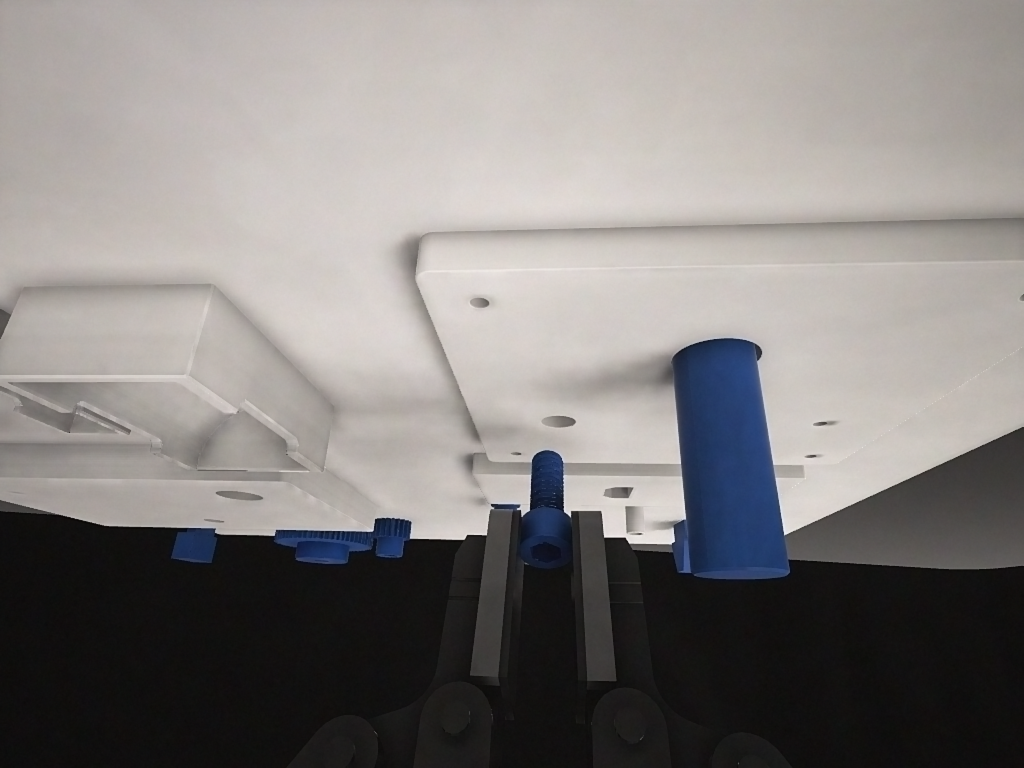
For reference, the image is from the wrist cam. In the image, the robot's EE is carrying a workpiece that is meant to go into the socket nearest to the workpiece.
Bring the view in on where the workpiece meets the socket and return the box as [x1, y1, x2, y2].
[420, 320, 660, 560]
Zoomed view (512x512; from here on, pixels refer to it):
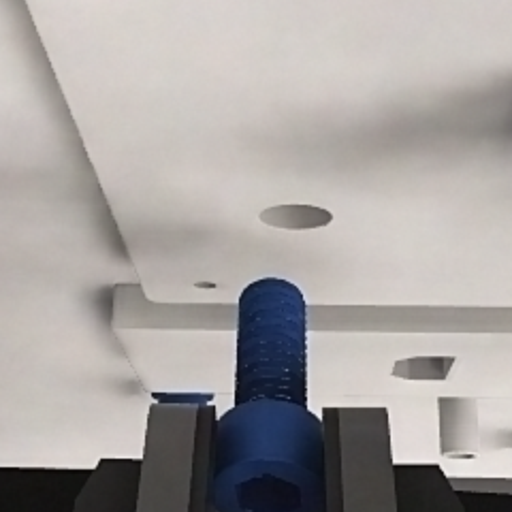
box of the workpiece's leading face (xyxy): [239, 278, 305, 324]
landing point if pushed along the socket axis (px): x=272, y=222
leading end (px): x=272, y=301
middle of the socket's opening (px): x=295, y=218

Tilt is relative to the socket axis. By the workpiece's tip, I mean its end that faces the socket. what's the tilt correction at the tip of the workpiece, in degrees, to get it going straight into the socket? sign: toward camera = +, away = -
+27.2°
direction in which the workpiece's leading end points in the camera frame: [0.06, -0.63, 0.78]
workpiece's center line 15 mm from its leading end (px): x=270, y=397

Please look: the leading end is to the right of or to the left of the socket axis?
left
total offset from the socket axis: 3 mm
